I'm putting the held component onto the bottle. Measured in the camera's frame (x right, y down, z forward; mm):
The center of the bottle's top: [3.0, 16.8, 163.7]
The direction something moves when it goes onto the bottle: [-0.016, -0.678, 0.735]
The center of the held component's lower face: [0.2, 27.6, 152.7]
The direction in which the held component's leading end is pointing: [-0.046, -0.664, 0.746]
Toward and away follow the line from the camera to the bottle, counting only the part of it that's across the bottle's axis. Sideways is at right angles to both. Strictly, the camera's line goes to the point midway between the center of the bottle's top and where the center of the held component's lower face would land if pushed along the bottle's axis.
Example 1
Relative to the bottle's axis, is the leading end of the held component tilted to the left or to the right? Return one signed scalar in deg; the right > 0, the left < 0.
-2
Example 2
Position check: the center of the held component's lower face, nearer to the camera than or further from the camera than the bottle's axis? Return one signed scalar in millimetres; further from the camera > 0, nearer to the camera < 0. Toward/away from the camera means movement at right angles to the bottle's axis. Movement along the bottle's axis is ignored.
0.3
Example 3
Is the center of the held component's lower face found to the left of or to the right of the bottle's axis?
Left
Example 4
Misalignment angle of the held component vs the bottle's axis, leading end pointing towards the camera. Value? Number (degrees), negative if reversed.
-1
